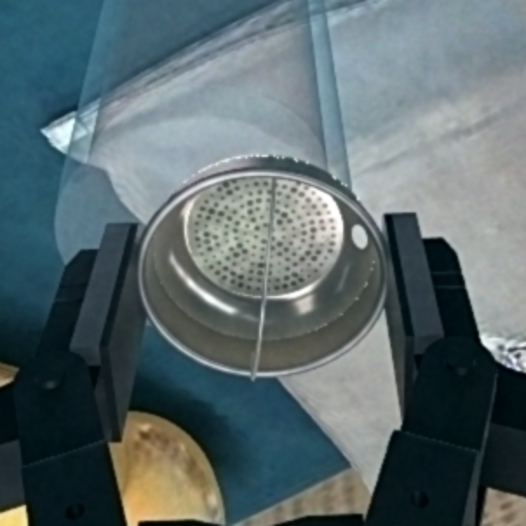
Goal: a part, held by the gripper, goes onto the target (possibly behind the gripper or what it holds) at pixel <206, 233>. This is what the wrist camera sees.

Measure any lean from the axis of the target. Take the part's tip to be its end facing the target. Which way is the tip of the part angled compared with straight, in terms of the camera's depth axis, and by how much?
Away from the camera, 9°
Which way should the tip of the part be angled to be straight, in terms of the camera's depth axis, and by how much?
Toward the camera, 9°
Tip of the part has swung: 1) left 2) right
2
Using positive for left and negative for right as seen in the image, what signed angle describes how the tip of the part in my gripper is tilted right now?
-3°
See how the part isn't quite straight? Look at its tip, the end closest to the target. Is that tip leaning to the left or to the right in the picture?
Right
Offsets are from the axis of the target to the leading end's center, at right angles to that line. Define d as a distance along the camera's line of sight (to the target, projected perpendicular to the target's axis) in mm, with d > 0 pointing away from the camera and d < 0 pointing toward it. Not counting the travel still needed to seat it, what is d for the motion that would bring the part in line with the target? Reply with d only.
5.3
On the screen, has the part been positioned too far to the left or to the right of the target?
It has been positioned too far to the right.
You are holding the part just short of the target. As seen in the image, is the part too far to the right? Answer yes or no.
Yes
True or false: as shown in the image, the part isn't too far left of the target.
True
